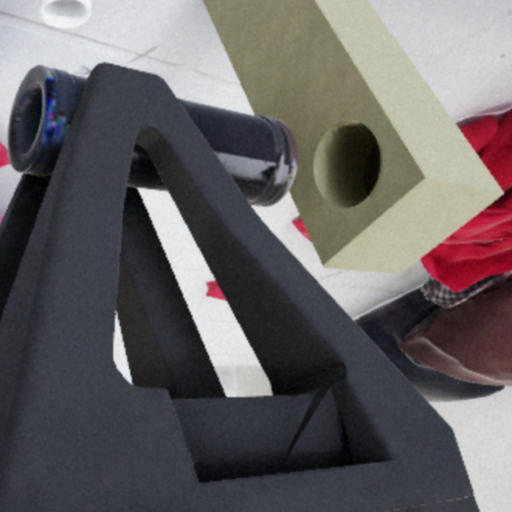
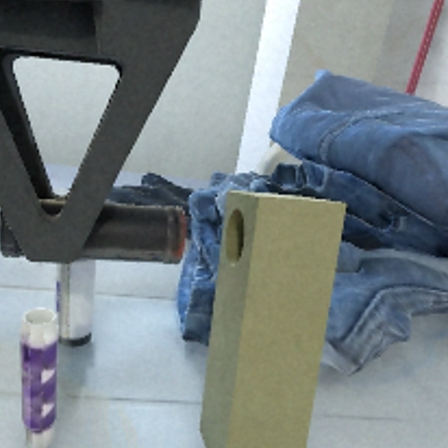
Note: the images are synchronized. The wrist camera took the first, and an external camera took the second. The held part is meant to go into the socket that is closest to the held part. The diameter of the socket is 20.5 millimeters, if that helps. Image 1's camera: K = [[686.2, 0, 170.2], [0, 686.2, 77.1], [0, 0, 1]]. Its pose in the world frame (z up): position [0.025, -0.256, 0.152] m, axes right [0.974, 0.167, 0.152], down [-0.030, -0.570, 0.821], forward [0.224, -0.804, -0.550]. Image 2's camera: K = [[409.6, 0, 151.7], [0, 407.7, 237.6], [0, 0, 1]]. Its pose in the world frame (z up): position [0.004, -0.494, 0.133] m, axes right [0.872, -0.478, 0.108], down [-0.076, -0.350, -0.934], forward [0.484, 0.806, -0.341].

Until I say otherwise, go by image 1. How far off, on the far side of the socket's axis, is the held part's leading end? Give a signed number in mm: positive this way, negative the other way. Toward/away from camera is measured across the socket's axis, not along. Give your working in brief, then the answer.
Image 1: leading end at (268, 162), socket at (345, 163)
Image 2: leading end at (179, 236), socket at (234, 237)
Let g be the gap along the axis, d the offset away from image 1's camera, and s the offset downward in image 1
s ≈ 3.0 mm
In image 1 it looks 16.4 mm out along the axis: 0.68 g + 0.74 d - 0.01 s = 16.4
In image 2 it looks 18.2 mm out along the axis: 0.95 g - 0.18 d - 0.25 s = 18.2
Solving: g = 20.6 mm, d = 3.3 mm
Final answer: 3.3

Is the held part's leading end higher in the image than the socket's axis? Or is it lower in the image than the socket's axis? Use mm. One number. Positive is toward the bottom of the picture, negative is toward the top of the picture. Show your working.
Leading end at (268, 162), socket at (345, 163)
Gap along the axis ≈ 20.6 mm
Pushed straight in, it lands at (332, 174)
Its miss has a component of 12.8 px toward the bottom of the picture
Scale that way ≈ 4.24 px/mm
Offset = 12.8 / 4.24 = 3.0 mm
Final answer: 3.0

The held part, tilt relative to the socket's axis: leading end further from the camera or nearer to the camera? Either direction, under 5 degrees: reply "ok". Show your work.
Leading end at (268, 162)
50 mm back along its center line: (62, 124)
If it were straight, that would be at (65, 125)
The difference has a component of 2.4 px further from the camera
At about 2.23 px/mm, that's 2.4 / 2.23 = 1.1 mm
Its tail end leans asin(1.1 / 50) = 1° that way, so its leading end points nearer to the camera
Final answer: ok

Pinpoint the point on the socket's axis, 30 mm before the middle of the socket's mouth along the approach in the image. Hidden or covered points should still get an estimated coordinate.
(247, 144)

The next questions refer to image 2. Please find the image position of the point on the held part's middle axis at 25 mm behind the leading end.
(105, 232)

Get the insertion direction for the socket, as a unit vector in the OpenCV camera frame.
[0.99, 0.07, 0.12]

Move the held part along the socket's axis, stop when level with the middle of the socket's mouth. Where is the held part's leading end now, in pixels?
(238, 240)
